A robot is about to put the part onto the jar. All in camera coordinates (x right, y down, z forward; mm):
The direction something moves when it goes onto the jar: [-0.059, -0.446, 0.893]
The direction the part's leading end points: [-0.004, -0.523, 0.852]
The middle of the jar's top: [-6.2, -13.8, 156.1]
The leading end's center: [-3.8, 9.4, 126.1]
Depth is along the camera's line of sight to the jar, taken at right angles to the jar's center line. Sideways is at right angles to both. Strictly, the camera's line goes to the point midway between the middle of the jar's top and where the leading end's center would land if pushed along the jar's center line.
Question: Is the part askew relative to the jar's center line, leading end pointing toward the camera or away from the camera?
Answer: Toward
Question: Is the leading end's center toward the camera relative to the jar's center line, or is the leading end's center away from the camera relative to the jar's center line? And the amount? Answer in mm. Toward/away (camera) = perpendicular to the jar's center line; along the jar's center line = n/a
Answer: Away, 7.4 mm
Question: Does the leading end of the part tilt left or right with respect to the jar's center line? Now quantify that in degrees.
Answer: Right, 3°
